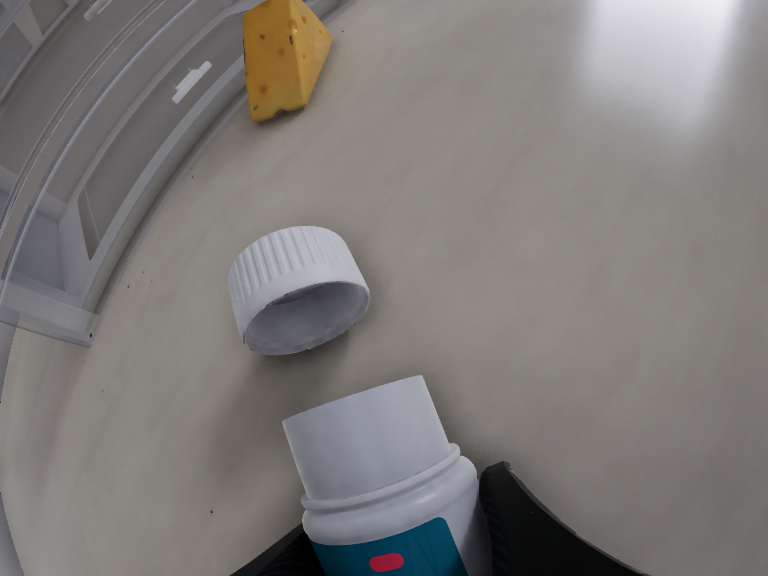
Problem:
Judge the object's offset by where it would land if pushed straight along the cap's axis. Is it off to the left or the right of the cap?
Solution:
right
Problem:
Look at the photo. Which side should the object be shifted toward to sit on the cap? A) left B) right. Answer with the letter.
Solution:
A
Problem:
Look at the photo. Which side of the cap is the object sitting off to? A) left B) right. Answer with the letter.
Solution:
B
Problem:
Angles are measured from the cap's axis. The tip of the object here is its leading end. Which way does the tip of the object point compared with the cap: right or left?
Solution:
Right
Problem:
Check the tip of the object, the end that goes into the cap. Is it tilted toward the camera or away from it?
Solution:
Toward the camera
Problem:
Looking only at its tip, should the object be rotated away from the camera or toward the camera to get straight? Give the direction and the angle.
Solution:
Away from the camera, 6.4°
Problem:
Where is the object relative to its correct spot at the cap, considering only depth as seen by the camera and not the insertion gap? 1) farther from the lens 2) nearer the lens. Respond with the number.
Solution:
2
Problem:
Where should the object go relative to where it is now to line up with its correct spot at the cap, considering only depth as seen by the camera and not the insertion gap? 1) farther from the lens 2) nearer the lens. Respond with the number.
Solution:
1
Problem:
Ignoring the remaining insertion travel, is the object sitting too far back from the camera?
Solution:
No.
